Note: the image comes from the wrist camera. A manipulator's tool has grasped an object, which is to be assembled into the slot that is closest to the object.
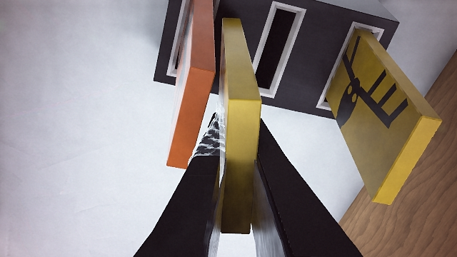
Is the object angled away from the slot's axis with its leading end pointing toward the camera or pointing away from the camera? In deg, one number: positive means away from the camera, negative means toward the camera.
10
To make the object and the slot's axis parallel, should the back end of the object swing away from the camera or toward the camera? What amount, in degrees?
10 degrees away
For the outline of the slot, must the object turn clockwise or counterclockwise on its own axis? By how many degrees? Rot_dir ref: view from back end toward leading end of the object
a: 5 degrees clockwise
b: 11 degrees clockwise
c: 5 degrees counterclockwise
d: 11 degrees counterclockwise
b
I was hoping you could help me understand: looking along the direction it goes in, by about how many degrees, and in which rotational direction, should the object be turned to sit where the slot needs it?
11° clockwise
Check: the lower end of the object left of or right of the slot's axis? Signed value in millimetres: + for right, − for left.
-18.4
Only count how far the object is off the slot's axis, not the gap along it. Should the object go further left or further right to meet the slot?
right
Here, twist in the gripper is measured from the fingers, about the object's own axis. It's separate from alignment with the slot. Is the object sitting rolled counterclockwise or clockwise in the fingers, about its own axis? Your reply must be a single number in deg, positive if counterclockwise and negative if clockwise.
-1
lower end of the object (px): [229, 60]
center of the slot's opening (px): [273, 52]
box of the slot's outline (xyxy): [248, 6, 300, 93]
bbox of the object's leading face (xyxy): [218, 17, 240, 99]
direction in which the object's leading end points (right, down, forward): [-0.03, -0.41, 0.91]
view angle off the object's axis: 15 degrees
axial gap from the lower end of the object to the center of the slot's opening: 4.8 mm
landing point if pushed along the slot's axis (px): [228, 55]
